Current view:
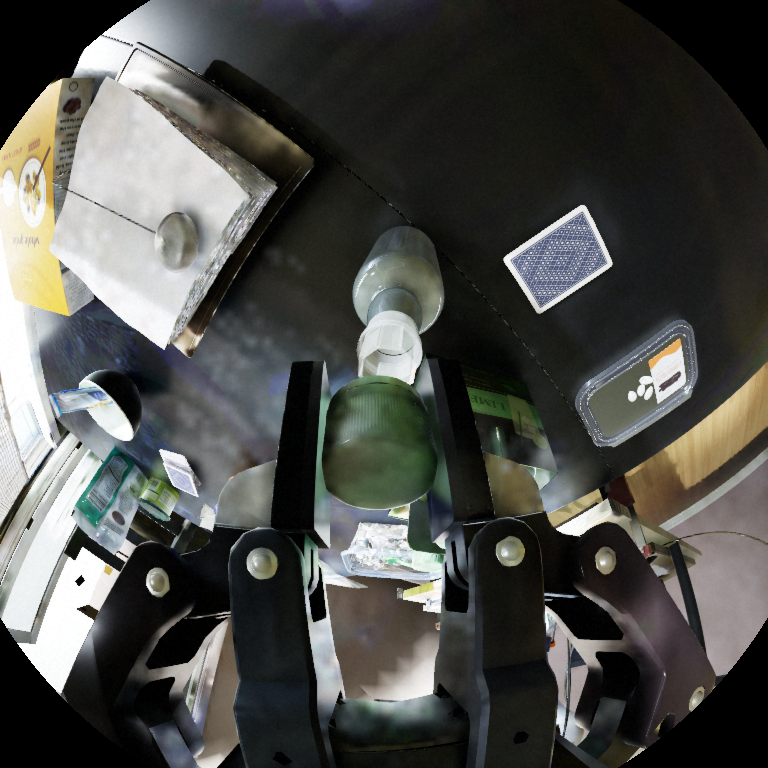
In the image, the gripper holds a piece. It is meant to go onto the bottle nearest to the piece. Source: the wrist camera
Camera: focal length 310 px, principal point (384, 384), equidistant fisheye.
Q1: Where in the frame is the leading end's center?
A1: (376, 417)

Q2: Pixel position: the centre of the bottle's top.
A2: (386, 370)

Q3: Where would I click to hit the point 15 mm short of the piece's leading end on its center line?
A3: (379, 460)

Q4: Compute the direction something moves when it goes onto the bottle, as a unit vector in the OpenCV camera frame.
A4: [0.10, -0.61, 0.78]

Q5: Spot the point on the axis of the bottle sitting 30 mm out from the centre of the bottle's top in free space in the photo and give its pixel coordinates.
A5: (376, 435)

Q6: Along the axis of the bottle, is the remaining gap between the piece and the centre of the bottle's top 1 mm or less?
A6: no

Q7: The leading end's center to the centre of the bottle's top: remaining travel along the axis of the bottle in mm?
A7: 29 mm

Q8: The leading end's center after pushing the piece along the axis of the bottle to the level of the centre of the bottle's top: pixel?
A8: (387, 354)

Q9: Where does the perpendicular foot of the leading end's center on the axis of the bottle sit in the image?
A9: (376, 434)

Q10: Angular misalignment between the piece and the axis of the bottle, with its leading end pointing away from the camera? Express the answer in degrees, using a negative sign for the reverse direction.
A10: 5.9

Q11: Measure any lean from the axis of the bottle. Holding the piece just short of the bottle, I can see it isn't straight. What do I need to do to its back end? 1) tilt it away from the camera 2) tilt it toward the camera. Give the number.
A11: 1

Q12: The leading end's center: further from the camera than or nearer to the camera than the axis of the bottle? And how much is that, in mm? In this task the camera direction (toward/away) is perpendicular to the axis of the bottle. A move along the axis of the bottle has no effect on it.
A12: 6 mm nearer

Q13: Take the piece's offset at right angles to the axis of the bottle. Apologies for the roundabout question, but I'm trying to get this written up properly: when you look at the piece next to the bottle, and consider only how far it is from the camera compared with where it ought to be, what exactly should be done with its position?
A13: Move it farther from the camera

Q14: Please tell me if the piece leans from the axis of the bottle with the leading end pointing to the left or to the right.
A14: left
